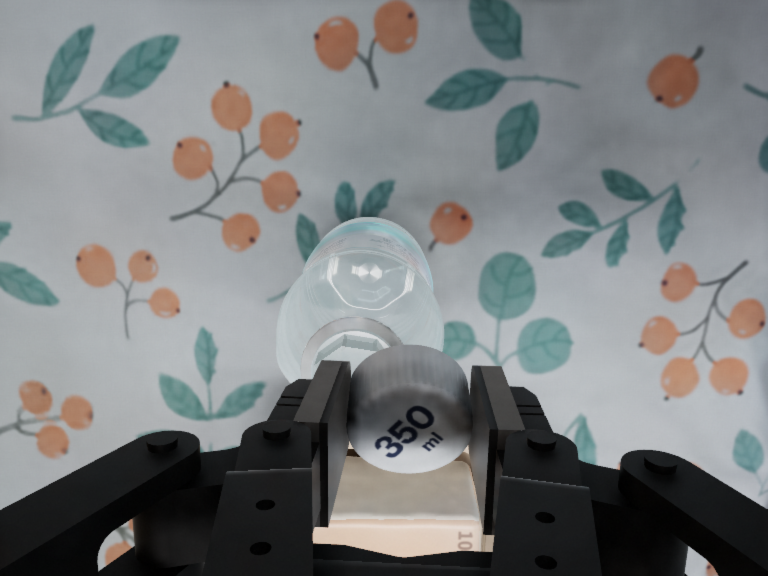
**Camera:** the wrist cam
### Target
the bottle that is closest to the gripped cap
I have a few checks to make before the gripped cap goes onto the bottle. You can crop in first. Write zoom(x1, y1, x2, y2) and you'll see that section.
zoom(270, 220, 560, 510)
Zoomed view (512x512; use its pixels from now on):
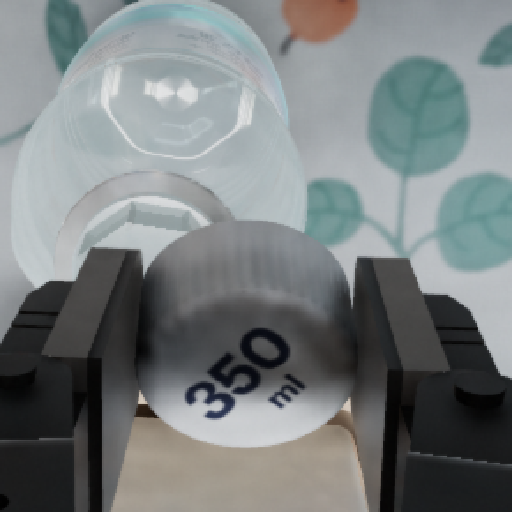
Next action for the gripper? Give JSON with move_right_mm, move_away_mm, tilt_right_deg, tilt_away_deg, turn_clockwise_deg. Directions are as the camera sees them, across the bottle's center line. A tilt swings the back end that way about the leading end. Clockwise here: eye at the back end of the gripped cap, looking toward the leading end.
{"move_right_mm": -14.5, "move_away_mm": 6.0, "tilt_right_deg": -1, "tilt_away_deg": -21, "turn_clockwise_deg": 0}
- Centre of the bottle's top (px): (146, 296)
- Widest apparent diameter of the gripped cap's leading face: 210 px
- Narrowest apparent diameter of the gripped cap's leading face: 154 px
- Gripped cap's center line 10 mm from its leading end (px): (246, 352)
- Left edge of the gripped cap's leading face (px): (139, 297)
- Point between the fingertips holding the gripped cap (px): (246, 338)
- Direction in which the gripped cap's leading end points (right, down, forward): [0.00, -0.56, 0.83]
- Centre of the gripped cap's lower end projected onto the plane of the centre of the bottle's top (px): (241, 263)
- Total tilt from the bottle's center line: 21.4°
